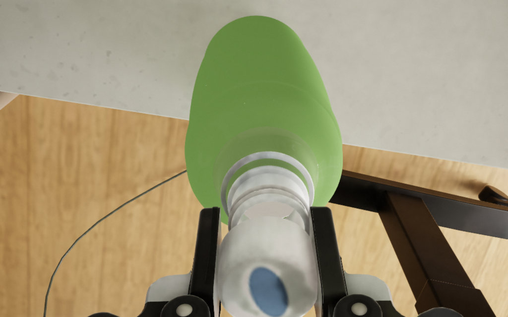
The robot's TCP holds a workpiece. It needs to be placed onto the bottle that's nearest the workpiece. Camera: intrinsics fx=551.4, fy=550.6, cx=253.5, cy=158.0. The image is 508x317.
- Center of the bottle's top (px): [270, 232]
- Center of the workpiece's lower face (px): [266, 254]
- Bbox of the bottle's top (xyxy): [230, 196, 311, 265]
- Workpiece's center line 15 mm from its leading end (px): [268, 288]
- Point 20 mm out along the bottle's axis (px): [273, 269]
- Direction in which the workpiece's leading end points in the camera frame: [-0.01, -0.50, 0.87]
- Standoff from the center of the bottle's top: 6.0 mm
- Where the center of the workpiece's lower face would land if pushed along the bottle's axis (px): [266, 243]
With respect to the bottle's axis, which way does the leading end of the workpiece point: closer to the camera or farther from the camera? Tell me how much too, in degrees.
Closer, 5°
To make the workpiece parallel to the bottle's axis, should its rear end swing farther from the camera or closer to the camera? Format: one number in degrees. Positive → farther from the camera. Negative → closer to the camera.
-5
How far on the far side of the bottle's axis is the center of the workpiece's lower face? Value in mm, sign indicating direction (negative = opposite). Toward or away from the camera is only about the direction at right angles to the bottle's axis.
4.4
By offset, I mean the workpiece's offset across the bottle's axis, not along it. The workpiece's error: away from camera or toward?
Away from the camera.
